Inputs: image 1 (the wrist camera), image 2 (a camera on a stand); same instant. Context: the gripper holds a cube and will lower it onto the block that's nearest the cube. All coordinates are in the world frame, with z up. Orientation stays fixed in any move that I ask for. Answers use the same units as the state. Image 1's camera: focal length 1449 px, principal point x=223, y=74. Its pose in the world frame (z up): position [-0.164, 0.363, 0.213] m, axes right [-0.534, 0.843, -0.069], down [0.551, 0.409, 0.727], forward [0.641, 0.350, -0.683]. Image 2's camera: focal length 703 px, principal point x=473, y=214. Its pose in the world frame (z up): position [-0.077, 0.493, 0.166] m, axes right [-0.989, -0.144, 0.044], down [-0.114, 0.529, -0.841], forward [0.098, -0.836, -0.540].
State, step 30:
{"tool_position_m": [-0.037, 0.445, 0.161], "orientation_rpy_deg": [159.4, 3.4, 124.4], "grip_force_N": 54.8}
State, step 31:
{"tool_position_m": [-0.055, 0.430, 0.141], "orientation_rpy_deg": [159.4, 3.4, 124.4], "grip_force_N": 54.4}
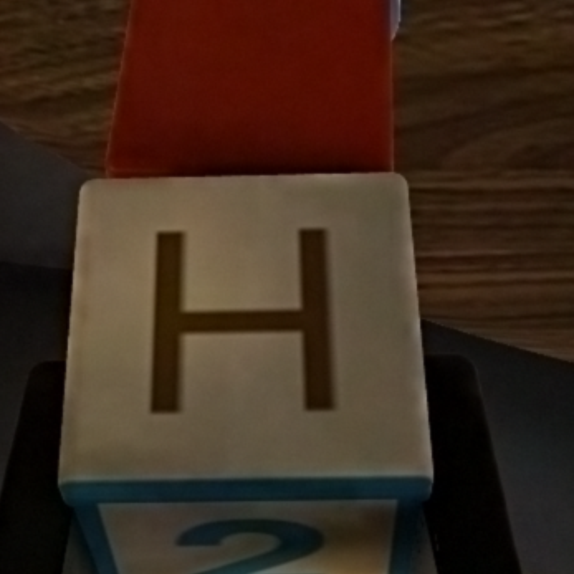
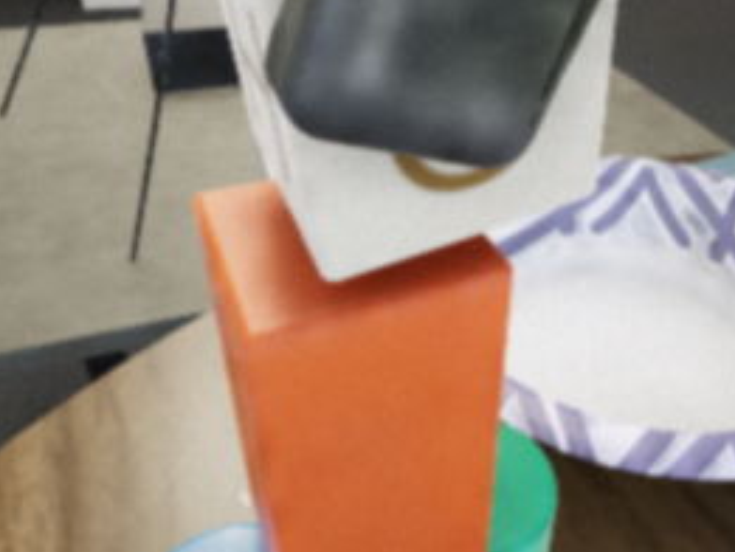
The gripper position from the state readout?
[-0.055, 0.430, 0.141]
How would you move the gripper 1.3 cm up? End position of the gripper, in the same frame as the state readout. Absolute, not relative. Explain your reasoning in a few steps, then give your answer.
Now at [-0.055, 0.430, 0.141]
Move by [0.000, 0.000, 0.013]
x: -0.055 + 0.000 = -0.055
y: 0.430 + 0.000 = 0.430
z: 0.141 + 0.013 = 0.154
Answer: [-0.055, 0.430, 0.154]
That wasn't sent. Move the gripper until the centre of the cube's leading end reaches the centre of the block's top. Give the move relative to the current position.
[0.007, 0.005, -0.006]
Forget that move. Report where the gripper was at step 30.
[-0.037, 0.445, 0.161]
